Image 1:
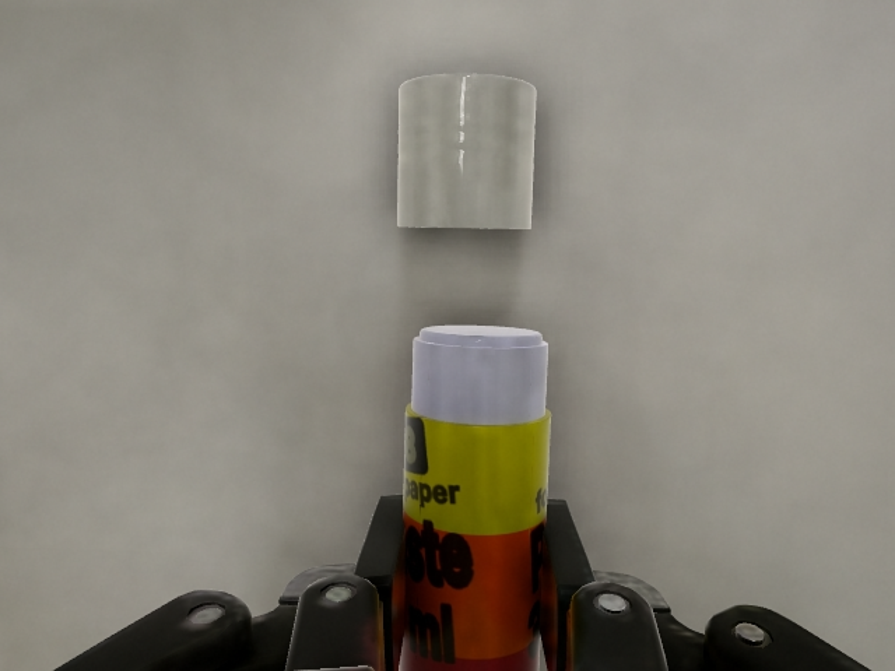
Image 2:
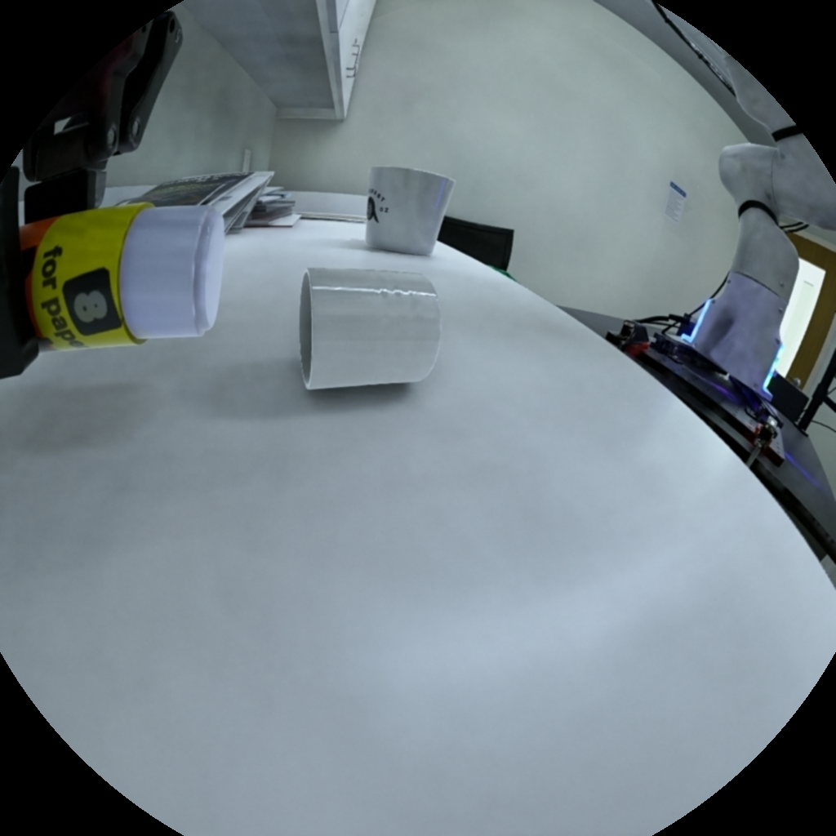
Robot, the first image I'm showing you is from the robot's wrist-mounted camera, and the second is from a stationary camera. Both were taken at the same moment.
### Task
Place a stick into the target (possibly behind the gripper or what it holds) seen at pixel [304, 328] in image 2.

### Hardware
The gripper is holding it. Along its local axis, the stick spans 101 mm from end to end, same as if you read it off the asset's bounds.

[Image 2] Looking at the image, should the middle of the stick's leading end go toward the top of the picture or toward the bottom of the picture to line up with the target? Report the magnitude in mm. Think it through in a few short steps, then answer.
Leading end at x=215, y=270, target at x=304, y=328
Gap along the axis ≈ 20.0 mm
Pushed straight in, it lands at x=310, y=266
Its miss has a component of 61.7 px toward the top of the picture
Scale that way ≈ 4.43 px/mm
Offset = 61.7 / 4.43 = 13.9 mm
=> 13.9 mm down
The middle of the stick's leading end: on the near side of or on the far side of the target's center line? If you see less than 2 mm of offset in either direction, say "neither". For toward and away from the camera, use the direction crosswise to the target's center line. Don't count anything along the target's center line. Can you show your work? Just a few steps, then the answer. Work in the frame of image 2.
Image 2: leading end at x=215, y=270, target at x=304, y=328
Image 1: leading end at x=480, y=330, target at x=464, y=227
Let g be the gap along the axis, d the offset away from image 2's camera, and s the offset downward in image 2
s ≈ -13.9 mm
In image 2 it looks 18.8 mm out along the axis: 0.99 g + 0.11 d + 0.01 s = 18.8
In image 1 it looks 3.8 mm across the axis (right is positive): -0.96 d + 0.29 s = 3.8
Solving: g = 20.0 mm, d = -8.2 mm
=> near side
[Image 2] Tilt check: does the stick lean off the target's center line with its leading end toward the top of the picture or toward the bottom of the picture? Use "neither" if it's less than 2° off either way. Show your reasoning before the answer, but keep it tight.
Leading end at x=215, y=270
30 mm back along its center line: x=90, y=278
If it were straight, that would be at x=90, y=289
The difference has a component of 10.7 px toward the top of the picture
At about 4.69 px/mm, that's 10.7 / 4.69 = 2.3 mm
Its rear end leans asin(2.3 / 30) = 4° that way, so its leading end points toward the bottom of the picture
=> down
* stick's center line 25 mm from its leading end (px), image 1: x=476, y=452
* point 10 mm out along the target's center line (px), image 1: x=462, y=273
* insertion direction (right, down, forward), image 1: [0.02, -0.98, -0.17]
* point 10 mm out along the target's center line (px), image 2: x=263, y=330
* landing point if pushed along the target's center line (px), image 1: x=483, y=228
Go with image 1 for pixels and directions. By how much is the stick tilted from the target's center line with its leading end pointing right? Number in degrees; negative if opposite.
0
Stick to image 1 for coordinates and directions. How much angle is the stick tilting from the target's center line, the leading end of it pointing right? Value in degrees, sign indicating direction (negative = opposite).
0
